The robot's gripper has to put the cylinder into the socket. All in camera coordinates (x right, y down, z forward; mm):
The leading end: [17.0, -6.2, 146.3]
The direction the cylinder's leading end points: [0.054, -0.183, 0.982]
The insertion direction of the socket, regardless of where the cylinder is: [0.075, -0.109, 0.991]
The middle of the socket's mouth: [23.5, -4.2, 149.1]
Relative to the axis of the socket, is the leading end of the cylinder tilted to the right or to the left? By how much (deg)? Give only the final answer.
1° left
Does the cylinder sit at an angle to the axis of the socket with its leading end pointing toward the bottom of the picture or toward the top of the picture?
up
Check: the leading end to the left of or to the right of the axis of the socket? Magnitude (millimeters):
6.3 mm left
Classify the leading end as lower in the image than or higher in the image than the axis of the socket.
higher
